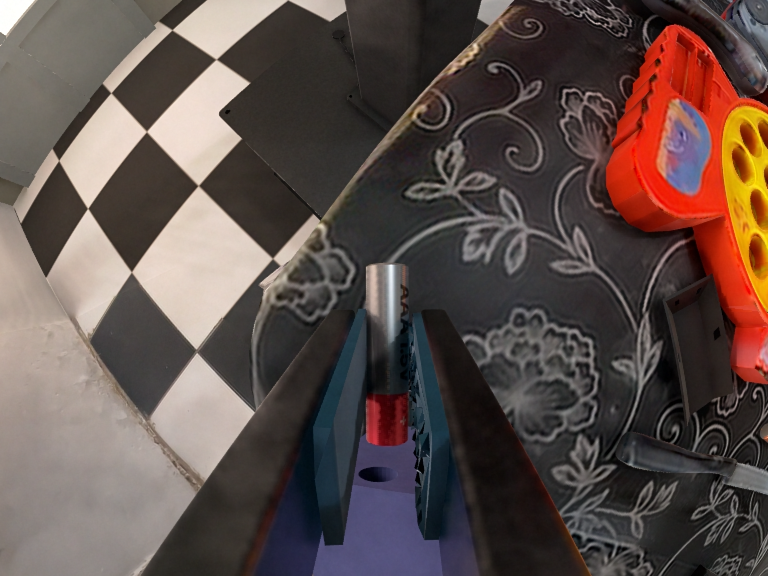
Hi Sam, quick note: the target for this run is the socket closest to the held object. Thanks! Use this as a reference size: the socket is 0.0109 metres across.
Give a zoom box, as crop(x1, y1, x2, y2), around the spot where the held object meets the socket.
crop(260, 260, 570, 570)
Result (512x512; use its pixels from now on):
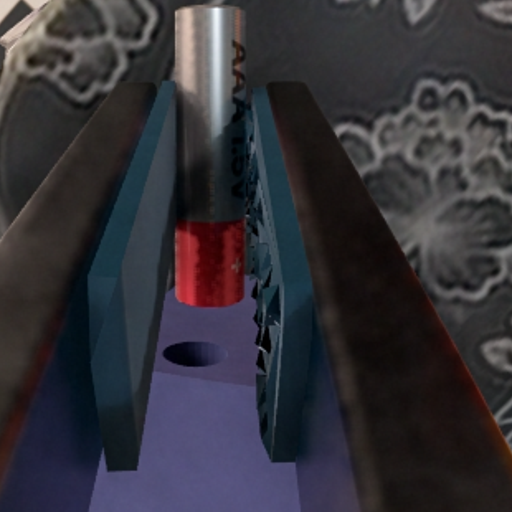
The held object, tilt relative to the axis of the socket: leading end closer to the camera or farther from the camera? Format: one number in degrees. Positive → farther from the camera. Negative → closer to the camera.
0
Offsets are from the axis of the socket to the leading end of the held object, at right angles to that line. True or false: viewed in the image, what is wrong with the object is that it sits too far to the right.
True
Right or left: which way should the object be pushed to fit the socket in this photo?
It should be pushed to the left.
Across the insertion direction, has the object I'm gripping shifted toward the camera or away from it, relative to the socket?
It has shifted toward the camera.
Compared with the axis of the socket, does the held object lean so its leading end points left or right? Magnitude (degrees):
right, 1 degree
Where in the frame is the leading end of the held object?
(210, 304)
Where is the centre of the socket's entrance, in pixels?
(195, 353)
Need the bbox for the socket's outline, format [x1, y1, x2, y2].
[162, 341, 227, 366]
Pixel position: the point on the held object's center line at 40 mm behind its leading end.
(210, 37)
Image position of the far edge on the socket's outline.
(195, 341)
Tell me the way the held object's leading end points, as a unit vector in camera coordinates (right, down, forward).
[0.00, 1.00, -0.07]
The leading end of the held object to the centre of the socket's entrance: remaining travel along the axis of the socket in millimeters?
12.3 mm
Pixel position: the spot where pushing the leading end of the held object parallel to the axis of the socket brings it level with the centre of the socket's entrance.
(209, 376)
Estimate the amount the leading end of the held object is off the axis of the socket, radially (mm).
9.3 mm
